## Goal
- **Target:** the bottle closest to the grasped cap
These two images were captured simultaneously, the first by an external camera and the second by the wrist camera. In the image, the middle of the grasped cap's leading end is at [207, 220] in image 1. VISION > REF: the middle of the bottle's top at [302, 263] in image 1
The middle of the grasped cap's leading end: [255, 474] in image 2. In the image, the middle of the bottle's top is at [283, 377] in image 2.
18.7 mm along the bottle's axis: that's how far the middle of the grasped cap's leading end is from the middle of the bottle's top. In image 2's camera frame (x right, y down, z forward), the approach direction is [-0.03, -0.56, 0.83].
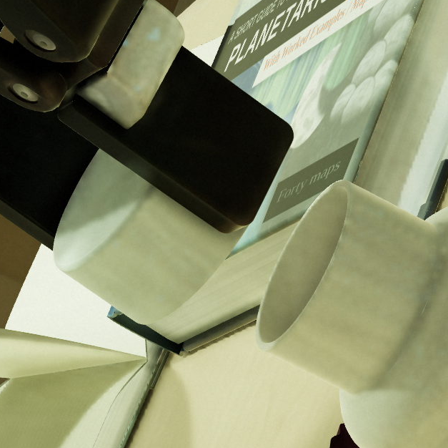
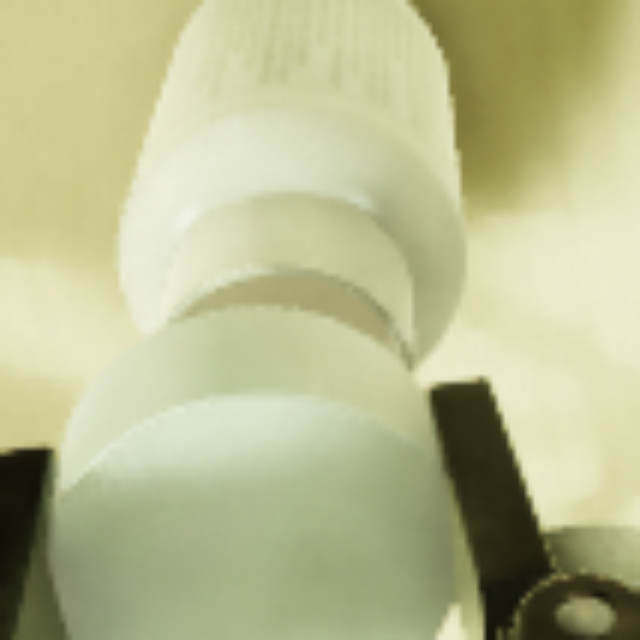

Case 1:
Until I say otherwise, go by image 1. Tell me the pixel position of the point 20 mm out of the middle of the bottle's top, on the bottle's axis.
[205, 214]
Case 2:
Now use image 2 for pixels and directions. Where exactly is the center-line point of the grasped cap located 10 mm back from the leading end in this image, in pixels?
[258, 526]
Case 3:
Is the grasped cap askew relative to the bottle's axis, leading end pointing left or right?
Left
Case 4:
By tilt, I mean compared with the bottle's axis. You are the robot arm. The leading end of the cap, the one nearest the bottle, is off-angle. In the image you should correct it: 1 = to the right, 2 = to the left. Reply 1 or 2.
1
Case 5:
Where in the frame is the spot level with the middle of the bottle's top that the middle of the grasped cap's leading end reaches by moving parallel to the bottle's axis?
[266, 378]
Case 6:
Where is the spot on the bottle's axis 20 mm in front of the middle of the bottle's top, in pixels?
[273, 480]
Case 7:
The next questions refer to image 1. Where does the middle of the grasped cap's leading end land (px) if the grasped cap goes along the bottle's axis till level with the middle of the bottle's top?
[297, 266]
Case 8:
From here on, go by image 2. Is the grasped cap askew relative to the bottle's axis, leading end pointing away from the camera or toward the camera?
Away
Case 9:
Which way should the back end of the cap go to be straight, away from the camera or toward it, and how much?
Away from the camera, 7 degrees.
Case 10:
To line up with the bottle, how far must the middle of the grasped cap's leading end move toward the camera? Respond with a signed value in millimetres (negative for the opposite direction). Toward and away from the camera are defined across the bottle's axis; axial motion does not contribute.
+0.3
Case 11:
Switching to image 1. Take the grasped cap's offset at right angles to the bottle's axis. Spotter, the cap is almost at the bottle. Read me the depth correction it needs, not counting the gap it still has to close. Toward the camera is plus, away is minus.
+2.0 mm
